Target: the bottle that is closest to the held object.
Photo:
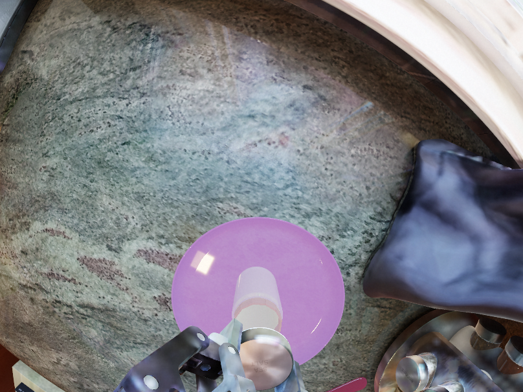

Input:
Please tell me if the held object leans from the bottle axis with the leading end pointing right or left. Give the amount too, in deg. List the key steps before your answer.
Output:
Leading end at (259, 354)
10 mm back along its center line: (259, 362)
If it were straight, that would be at (259, 363)
The difference has a component of 0.3 px right
At about 1.52 px/mm, that's 0.3 / 1.52 = 0.2 mm
Its rear end leans asin(0.2 / 10) = 1° that way, so its leading end points left
Final answer: left, 1°
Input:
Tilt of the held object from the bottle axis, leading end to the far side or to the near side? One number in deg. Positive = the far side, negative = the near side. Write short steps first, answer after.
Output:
Leading end at (259, 354)
10 mm back along its center line: (259, 362)
If it were straight, that would be at (259, 363)
The difference has a component of 0.3 px to the near side
At about 1.17 px/mm, that's 0.3 / 1.17 = 0.3 mm
Its rear end leans asin(0.3 / 10) = 2° that way, so its leading end points to the far side
Final answer: 2
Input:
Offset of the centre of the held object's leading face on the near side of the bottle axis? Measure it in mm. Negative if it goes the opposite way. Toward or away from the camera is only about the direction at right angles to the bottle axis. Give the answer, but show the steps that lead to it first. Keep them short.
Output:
Leading end at (259, 354), bottle at (257, 324)
Gap along the axis ≈ 32.1 mm
Pushed straight on, it lands at (258, 331)
Its miss has a component of 6.8 px to the far side
Scale that way ≈ 1.08 px/mm
Offset = 6.8 / 1.08 = 6.3 mm
Final answer: -6.3
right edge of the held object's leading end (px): (291, 352)
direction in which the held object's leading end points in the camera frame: [-0.08, -0.21, 0.97]
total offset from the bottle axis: 6.3 mm
